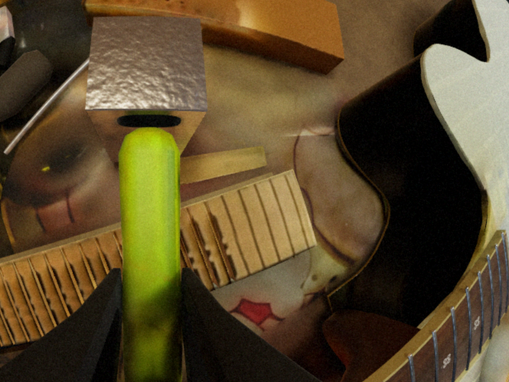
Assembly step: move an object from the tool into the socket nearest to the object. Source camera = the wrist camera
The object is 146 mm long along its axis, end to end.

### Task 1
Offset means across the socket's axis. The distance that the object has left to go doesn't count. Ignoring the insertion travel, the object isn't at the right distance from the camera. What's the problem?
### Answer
It's too far from the camera.
